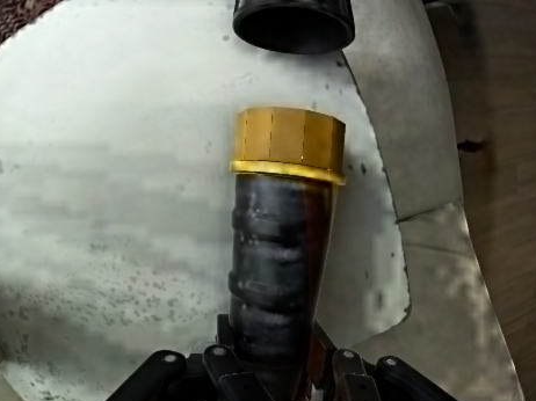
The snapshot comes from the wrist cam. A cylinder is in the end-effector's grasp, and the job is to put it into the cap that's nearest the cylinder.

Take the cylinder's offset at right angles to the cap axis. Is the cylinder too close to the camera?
No.
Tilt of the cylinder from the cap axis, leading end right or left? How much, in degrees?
1 degree right
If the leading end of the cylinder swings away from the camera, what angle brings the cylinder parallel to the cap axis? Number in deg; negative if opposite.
1
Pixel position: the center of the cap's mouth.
(293, 32)
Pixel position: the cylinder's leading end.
(291, 119)
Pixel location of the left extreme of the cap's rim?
(238, 31)
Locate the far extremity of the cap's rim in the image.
(293, 52)
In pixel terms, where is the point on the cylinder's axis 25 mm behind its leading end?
(287, 174)
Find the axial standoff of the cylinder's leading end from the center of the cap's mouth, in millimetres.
43
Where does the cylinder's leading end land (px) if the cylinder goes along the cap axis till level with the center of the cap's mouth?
(294, 35)
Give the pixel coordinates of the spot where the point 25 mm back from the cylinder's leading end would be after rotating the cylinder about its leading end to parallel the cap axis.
(288, 174)
